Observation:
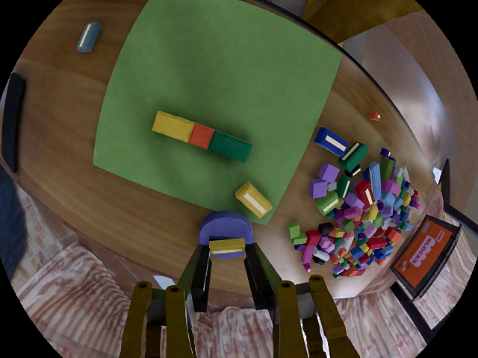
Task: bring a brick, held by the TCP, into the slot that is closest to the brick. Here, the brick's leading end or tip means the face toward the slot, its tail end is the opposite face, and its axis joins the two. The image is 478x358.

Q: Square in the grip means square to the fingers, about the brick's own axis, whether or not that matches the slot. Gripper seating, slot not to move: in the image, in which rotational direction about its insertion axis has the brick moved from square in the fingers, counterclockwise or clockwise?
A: Counterclockwise
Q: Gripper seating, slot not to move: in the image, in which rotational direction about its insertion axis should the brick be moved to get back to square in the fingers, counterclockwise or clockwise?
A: Clockwise
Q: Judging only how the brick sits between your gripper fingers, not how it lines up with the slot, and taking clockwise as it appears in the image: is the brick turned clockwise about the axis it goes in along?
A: No
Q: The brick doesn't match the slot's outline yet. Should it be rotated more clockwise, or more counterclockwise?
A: It should be rotated more clockwise.
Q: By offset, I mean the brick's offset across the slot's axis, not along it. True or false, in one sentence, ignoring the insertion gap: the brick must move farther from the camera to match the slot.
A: True, it must move farther from the camera.
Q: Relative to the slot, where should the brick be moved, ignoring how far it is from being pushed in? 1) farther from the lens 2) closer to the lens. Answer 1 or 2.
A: 1
